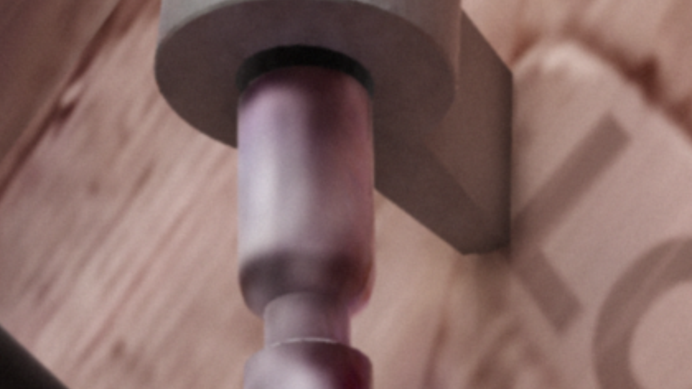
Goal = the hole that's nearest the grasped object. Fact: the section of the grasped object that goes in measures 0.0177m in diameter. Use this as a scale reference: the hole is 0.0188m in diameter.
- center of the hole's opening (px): (304,84)
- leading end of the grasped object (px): (304,98)
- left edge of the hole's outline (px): (234,78)
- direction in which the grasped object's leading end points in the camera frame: [-0.01, -0.84, 0.54]
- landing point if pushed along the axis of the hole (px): (306,76)
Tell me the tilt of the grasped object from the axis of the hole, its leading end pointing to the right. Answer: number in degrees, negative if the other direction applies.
-4.6
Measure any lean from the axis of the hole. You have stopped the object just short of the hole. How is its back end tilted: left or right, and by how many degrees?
Right, 4.6°
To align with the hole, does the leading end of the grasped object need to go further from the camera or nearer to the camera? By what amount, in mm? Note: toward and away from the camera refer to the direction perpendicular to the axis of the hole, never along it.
1.8 mm further
